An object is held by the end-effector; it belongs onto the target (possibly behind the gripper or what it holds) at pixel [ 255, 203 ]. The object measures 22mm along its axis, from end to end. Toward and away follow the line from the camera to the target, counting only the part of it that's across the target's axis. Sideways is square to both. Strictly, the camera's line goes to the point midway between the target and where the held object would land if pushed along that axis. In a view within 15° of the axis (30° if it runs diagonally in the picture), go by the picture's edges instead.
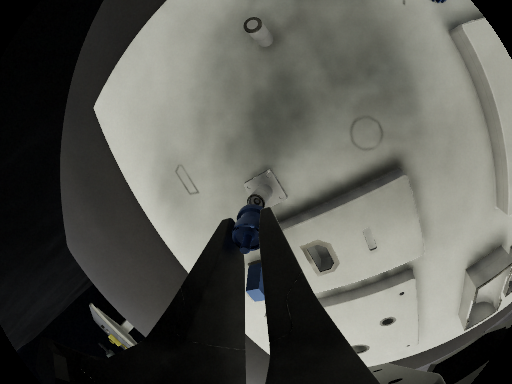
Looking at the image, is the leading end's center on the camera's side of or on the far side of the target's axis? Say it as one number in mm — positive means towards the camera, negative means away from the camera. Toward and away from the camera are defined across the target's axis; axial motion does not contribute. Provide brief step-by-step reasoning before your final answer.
Leading end at [253, 218], target at [255, 203]
Gap along the axis ≈ 2.6 mm
Pushed straight on, it lands at [255, 215]
Its miss has a component of 9.6 px away from the camera
Scale that way ≈ 1.88 px/mm
Offset = 9.6 / 1.88 = 5.1 mm
So: -5.1

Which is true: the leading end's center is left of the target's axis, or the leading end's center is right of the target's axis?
right

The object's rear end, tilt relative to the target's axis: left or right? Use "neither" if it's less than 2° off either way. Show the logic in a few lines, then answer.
Leading end at [253, 218]
20 mm back along its center line: [245, 246]
If it were straight, that would be at [236, 243]
The difference has a component of 9.5 px right
At about 2.76 px/mm, that's 9.5 / 2.76 = 3.4 mm
Its rear end leans asin(3.4 / 20) = 10° that way, so its leading end points left
So: right
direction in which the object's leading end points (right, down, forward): [0.14, -0.41, 0.90]
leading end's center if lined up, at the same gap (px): [253, 205]
